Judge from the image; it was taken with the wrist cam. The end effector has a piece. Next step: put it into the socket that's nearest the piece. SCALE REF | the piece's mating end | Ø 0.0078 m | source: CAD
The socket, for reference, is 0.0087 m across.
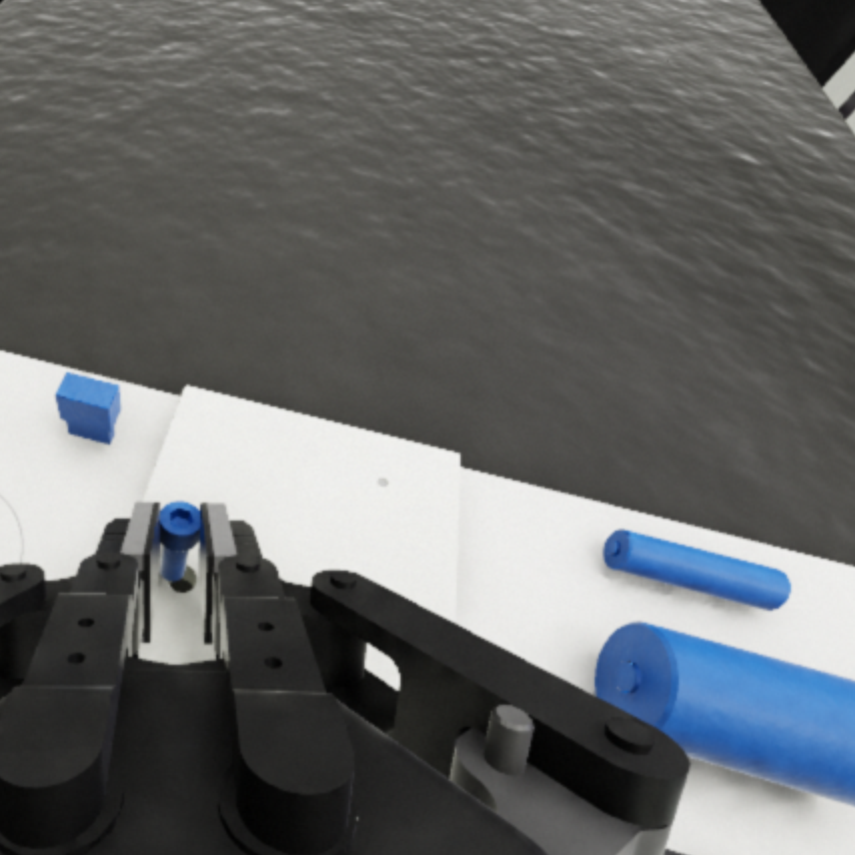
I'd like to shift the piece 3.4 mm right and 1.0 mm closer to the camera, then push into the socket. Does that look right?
No. Tilt the piece's upper end 3° left and 12° closer to the camera, pivoting on its lower end. Then make that move, and slide it straight in.

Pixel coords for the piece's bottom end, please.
[171, 571]

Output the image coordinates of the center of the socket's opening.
[182, 578]

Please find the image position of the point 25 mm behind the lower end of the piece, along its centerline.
[180, 521]

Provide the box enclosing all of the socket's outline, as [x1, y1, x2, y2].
[168, 565, 196, 592]

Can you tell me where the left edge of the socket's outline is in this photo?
[168, 576]

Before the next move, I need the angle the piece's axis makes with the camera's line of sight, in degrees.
34°

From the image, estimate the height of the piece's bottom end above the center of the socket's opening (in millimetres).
2.3 mm

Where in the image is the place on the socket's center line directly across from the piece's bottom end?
[182, 575]

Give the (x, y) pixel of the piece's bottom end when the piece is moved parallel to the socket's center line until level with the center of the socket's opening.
[171, 574]

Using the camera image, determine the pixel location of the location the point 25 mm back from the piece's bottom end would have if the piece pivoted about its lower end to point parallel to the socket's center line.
[174, 537]
